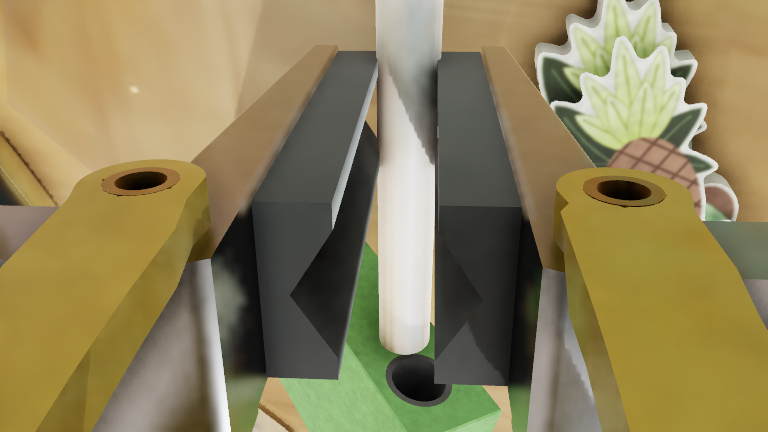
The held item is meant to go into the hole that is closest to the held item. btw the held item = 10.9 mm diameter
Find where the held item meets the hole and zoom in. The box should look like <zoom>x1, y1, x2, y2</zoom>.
<zoom>260, 112, 580, 432</zoom>
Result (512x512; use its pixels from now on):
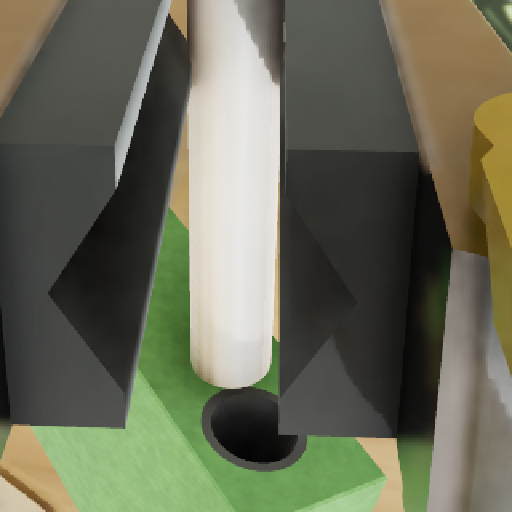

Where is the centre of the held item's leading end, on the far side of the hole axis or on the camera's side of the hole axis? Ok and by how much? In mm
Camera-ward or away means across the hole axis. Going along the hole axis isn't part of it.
Far side, 8.4 mm

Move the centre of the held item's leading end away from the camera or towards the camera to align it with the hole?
Towards

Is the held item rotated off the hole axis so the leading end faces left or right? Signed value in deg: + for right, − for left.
11.8

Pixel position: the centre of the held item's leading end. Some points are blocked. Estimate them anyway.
(230, 363)

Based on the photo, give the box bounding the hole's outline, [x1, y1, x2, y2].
[211, 394, 297, 463]

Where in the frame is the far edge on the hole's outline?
(263, 397)

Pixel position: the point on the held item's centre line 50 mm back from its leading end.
(235, 40)

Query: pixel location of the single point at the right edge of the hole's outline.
(297, 442)

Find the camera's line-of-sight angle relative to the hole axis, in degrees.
43.7°

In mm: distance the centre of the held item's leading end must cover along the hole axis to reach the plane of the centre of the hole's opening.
1.6 mm

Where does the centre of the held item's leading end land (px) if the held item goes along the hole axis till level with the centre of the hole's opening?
(228, 371)

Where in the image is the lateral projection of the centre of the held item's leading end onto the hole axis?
(257, 419)

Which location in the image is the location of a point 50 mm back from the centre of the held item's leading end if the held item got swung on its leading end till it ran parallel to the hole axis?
(326, 53)
